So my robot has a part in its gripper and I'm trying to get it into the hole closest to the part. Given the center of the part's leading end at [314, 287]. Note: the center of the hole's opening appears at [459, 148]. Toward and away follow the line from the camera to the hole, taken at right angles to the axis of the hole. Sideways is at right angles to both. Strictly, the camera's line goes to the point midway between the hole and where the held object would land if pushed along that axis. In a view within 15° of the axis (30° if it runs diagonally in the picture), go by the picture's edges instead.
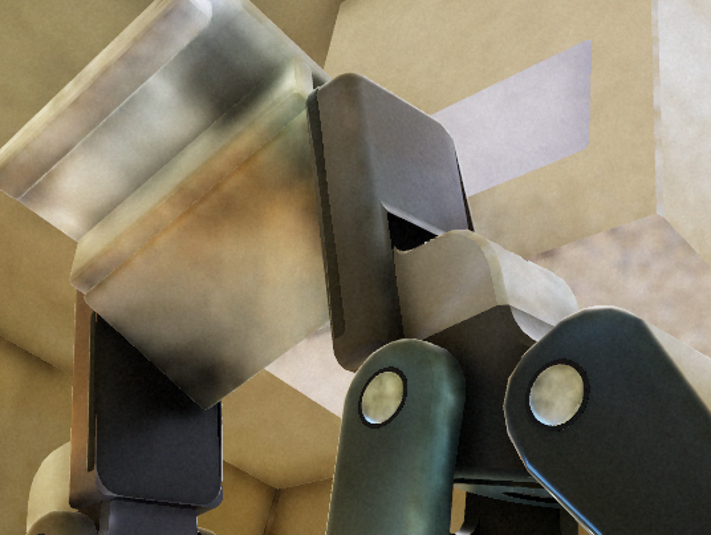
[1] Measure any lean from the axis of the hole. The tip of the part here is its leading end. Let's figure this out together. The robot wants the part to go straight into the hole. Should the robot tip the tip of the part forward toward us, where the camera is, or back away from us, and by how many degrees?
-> Back away from us, 3 degrees.
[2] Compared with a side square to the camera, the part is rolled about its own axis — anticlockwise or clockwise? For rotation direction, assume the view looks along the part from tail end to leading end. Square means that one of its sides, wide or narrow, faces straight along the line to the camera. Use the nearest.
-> Clockwise
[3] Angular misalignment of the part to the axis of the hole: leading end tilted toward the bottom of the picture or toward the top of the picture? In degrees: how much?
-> 1° down
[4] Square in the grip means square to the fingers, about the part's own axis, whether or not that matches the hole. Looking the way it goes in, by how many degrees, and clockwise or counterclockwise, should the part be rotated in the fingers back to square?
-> It should be rotated 12° clockwise back to square.
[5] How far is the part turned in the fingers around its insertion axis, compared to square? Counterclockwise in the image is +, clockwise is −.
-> 12°
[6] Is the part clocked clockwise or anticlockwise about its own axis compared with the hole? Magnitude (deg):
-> 21° anticlockwise
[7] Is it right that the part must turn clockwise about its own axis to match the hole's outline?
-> Yes
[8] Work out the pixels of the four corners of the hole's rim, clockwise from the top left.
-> [360, 149], [591, 37], [588, 147], [339, 249]
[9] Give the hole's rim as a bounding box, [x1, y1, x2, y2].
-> [339, 37, 591, 249]
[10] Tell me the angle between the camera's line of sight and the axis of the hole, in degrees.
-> 57
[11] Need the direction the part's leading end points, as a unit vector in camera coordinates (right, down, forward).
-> [0.67, 0.57, 0.48]
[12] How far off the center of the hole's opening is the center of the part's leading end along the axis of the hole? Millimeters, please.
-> 6.2 mm
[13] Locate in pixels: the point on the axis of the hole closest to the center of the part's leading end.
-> [433, 124]
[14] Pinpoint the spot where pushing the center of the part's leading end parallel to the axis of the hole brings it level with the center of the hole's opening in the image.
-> [343, 309]
